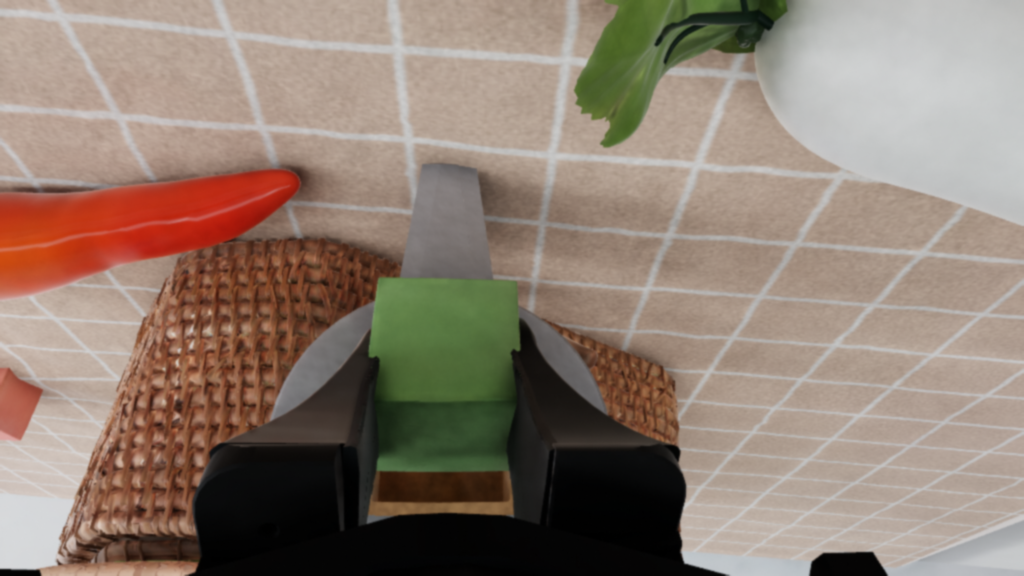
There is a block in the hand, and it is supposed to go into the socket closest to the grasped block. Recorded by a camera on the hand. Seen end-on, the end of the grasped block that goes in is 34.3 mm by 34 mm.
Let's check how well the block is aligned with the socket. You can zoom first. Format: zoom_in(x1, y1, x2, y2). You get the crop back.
zoom_in(310, 306, 580, 576)
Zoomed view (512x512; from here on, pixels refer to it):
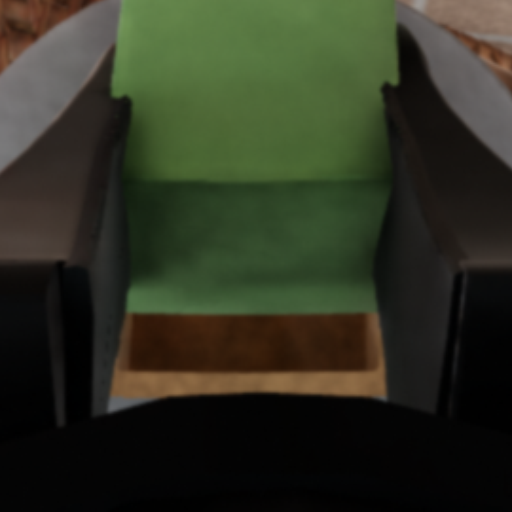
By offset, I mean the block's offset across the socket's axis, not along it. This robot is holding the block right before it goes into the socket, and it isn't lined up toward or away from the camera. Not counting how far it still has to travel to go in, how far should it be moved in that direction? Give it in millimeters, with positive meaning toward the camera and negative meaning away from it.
+2.2 mm
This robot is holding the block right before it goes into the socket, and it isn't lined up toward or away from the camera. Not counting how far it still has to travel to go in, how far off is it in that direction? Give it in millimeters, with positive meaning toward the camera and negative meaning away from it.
-2.2 mm
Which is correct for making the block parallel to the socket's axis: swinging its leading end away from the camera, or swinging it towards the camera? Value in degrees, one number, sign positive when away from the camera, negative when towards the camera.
+10
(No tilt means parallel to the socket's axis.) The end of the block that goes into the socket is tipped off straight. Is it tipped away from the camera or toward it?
toward
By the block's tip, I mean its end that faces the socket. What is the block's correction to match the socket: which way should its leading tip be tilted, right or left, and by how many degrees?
Left, 2 degrees
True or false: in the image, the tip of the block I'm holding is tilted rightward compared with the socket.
True
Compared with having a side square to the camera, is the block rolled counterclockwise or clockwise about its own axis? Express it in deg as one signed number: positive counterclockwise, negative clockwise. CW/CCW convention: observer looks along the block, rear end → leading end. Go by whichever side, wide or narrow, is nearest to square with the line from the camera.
-1
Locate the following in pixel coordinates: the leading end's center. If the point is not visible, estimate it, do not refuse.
(257, 203)
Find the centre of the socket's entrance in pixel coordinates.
(253, 244)
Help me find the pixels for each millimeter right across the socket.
7.0
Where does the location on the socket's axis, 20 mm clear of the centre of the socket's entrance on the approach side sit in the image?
(255, 193)
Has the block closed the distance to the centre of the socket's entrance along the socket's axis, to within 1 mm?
no
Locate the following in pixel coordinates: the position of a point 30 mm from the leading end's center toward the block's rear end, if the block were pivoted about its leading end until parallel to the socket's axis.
(262, 112)
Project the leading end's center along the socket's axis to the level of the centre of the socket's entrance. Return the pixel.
(256, 230)
